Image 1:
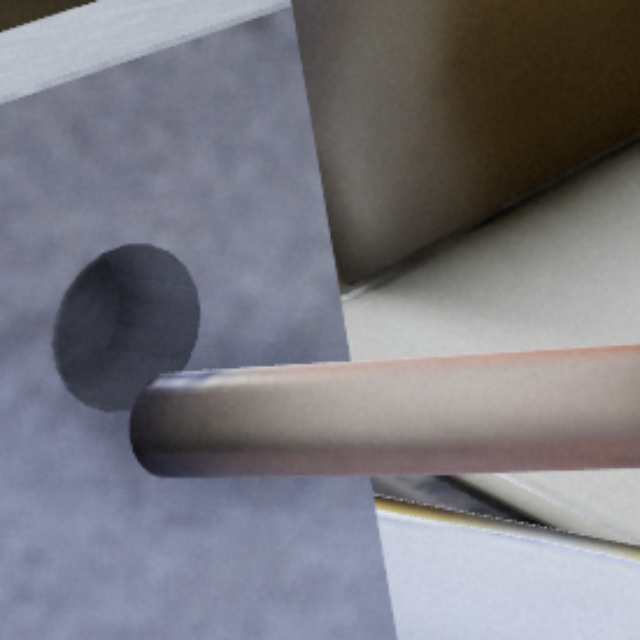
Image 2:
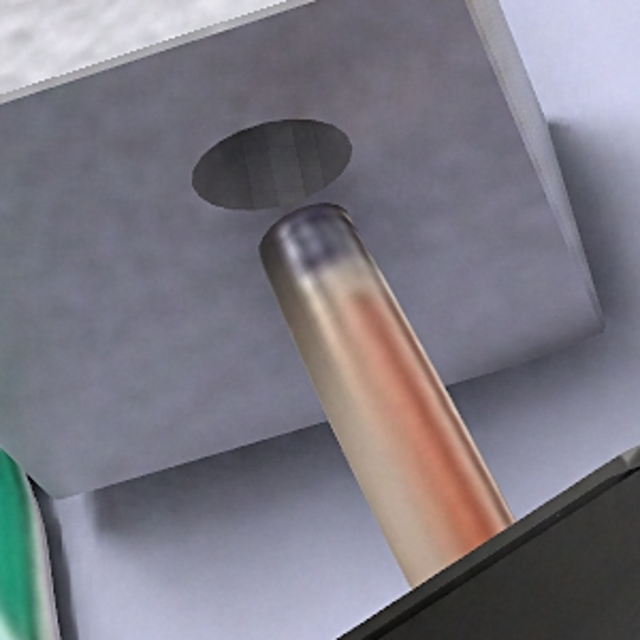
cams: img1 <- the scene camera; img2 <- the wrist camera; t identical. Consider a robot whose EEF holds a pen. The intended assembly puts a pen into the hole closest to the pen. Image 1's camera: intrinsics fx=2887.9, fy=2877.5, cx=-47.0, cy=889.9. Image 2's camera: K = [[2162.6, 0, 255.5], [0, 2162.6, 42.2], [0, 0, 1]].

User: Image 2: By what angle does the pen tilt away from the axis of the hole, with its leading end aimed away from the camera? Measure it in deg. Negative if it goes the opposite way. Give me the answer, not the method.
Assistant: +7

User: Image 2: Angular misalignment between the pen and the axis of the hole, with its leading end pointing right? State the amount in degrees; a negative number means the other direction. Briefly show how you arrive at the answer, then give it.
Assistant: Leading end at (304, 237)
30 mm back along its center line: (434, 492)
If it were straight, that would be at (364, 536)
The difference has a component of 76.4 px right
At about 12.0 px/mm, that's 76.4 / 12.0 = 6.4 mm
Its tail end leans asin(6.4 / 30) = 12° that way, so its leading end points left
=> -12

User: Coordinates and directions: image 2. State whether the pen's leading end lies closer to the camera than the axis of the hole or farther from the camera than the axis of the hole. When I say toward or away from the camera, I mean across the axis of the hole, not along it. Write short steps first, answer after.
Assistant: Image 2: leading end at (304, 237), hole at (272, 165)
Image 1: leading end at (166, 425), hole at (127, 328)
Let g be the gap along the axis, d the offset away from image 2's camera, and s the offset to the right in image 2
s ≈ 1.6 mm
In image 2 it looks 7.0 mm out along the axis: 0.83 g + 0.56 d = 7.0
In image 1 it looks 7.3 mm across the axis (down is positive): 0.97 d - 0.25 s = 7.3
Solving: g = 3.1 mm, d = 7.9 mm
=> Farther
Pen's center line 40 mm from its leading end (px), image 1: (560, 409)
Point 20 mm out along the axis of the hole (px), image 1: (270, 354)
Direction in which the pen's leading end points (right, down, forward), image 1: [-0.67, -0.09, 0.74]
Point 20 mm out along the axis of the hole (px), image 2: (309, 359)
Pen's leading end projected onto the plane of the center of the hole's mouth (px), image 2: (298, 209)
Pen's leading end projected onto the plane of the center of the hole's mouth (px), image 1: (146, 420)

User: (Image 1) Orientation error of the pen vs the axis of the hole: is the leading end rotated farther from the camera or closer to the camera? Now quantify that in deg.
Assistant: Closer, 10 degrees
